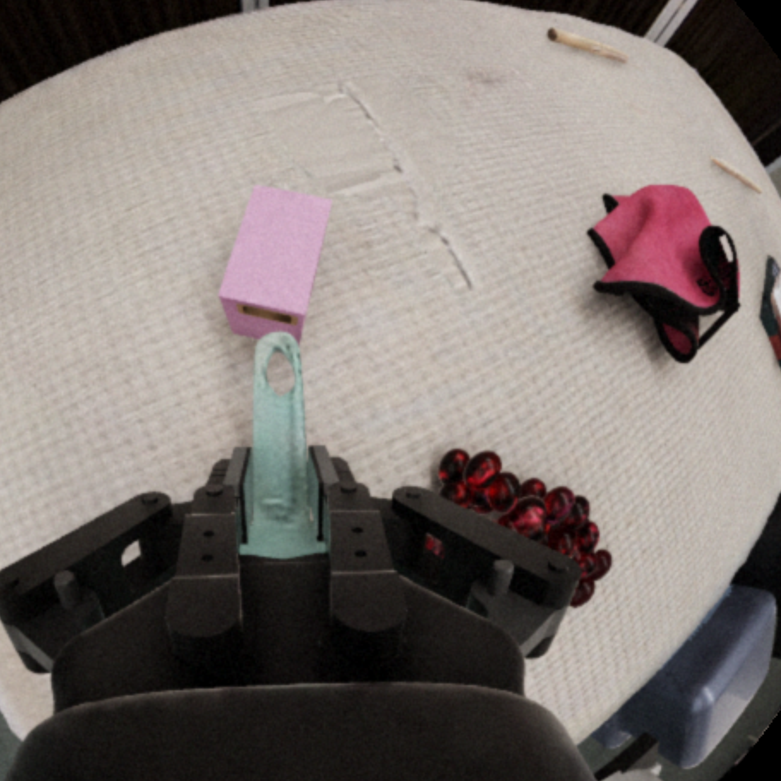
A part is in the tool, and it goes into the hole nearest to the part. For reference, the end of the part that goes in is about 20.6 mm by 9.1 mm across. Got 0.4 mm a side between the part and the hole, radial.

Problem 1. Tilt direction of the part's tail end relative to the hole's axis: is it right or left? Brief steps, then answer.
Leading end at [277, 333]
50 mm back along its center line: [280, 455]
If it were straight, that would be at [249, 451]
The difference has a component of 31.5 px right
At about 2.5 px/mm, that's 31.5 / 2.5 = 12.6 mm
Its tail end leans asin(12.6 / 50) = 15° that way, so its leading end points left
=> right

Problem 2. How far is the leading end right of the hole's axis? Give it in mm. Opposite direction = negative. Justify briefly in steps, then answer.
Leading end at [277, 333], hole at [267, 314]
Gap along the axis ≈ 8.3 mm
Pushed straight in, it lands at [282, 315]
Its miss has a component of 14.8 px right
Scale that way ≈ 2.34 px/mm
Offset = 14.8 / 2.34 = 6.3 mm
=> 6.3

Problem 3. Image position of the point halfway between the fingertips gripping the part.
[280, 476]

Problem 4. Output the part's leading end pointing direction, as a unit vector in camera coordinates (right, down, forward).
[-0.03, -0.99, 0.15]

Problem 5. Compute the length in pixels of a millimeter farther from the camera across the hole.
0.7

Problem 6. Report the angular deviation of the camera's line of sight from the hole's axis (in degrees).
71

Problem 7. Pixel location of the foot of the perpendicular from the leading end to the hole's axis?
[262, 332]
